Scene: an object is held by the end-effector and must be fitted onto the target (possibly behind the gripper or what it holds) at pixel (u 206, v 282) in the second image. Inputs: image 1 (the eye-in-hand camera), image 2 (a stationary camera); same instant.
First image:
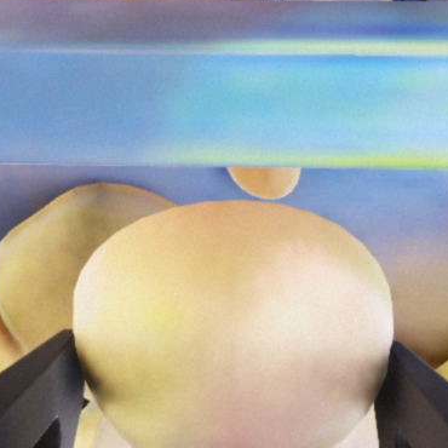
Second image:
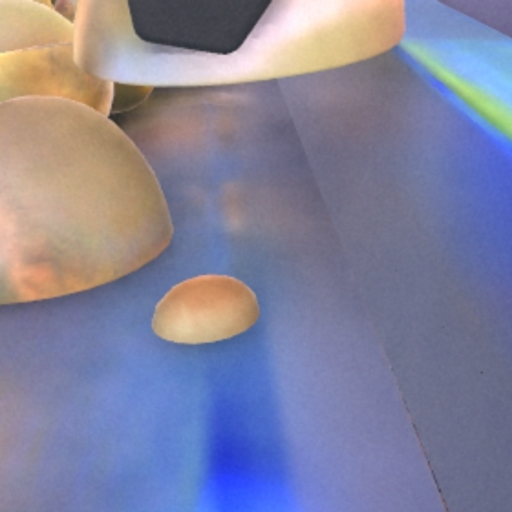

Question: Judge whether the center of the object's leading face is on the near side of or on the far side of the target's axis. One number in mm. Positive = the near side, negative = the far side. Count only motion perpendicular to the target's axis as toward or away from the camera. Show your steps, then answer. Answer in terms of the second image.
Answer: The second image: leading end at [228, 43], target at [206, 282]
The first image: leading end at [234, 316], target at [262, 178]
Let g be the gap along the axis, d the offset away from the second image's camera, and s the offset to the right in the second image
s ≈ 3.5 mm
In the second image it looks 41.8 mm out along the axis: 0.87 g + 0.49 d - 0.01 s = 41.8
In the first image it looks -5.4 mm across the axis (right is positive): -1.0 d + 0.07 s = -5.4
Solving: g = 44.9 mm, d = 5.6 mm
Final answer: -5.6
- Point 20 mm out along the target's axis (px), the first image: [263, 236]
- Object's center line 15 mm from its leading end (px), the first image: [232, 393]
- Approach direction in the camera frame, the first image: [0.01, -0.59, 0.81]
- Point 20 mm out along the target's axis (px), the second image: [207, 190]
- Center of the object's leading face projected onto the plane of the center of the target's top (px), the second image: [223, 269]
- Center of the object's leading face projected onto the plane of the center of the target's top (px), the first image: [238, 166]

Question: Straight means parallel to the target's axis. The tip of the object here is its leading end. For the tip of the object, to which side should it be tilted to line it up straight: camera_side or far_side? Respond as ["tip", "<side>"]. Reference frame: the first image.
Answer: ["tip", "far_side"]

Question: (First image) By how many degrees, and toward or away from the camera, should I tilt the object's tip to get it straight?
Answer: 2 degrees, away from the camera.
